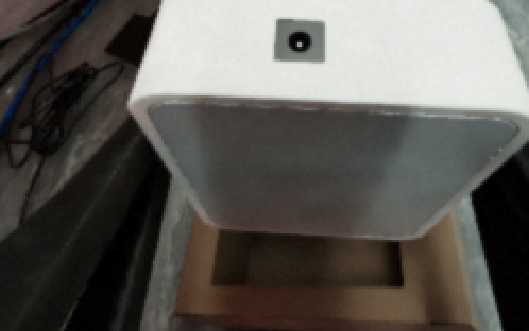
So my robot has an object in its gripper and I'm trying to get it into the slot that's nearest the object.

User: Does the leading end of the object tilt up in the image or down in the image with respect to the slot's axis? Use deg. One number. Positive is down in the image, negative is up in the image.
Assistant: -4
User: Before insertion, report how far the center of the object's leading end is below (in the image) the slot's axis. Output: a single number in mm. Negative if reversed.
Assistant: -5.5
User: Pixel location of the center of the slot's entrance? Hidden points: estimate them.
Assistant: (301, 238)
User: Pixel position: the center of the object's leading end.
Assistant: (311, 196)
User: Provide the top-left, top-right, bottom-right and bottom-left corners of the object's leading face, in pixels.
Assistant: (230, 156), (394, 165), (403, 241), (219, 229)
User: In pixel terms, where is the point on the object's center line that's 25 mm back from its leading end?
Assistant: (314, 174)
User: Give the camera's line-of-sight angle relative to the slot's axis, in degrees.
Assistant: 25
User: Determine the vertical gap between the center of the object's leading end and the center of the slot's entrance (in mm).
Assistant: 24.3
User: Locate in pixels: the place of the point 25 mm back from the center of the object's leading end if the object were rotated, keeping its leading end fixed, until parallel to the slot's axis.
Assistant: (282, 170)
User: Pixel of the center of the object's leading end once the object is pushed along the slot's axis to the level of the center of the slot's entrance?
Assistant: (334, 216)
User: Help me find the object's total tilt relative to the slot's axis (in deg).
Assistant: 23
